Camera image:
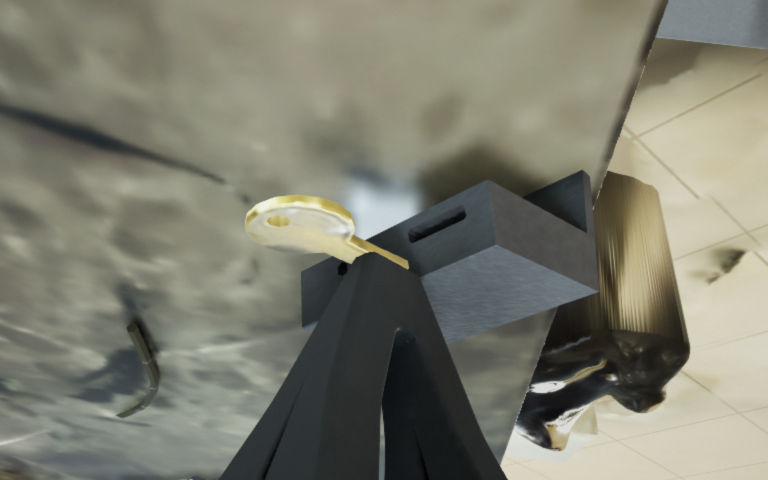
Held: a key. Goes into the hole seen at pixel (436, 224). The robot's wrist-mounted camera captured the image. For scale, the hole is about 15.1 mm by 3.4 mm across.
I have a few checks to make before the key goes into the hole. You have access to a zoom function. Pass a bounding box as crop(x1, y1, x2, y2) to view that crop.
crop(160, 110, 530, 480)
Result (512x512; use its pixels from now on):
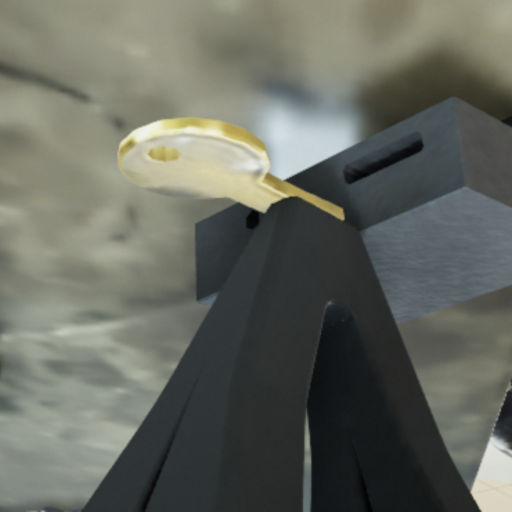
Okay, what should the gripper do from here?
Swing the key's rear end 3° toward the bottom of the picture, pivoting on its leading end. Move the key 11.3 mm toward the top of the picture. Then guide it straight in.
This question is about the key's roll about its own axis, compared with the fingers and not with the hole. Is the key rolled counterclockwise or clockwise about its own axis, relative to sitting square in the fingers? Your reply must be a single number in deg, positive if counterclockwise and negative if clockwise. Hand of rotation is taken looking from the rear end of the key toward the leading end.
0
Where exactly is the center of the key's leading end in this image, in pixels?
[329, 221]
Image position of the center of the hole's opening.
[382, 158]
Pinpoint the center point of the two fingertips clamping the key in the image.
[315, 212]
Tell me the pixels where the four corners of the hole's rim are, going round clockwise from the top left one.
[342, 166], [421, 128], [424, 149], [344, 186]
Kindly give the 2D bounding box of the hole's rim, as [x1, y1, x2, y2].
[342, 128, 424, 186]
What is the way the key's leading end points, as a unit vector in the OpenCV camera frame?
[0.69, 0.33, 0.65]
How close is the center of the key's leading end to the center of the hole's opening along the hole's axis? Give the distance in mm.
5.1 mm
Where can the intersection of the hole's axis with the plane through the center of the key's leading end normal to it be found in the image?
[358, 148]
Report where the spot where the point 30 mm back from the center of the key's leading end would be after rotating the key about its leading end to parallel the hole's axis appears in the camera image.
[163, 161]
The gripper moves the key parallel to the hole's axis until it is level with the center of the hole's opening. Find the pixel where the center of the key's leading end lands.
[353, 230]
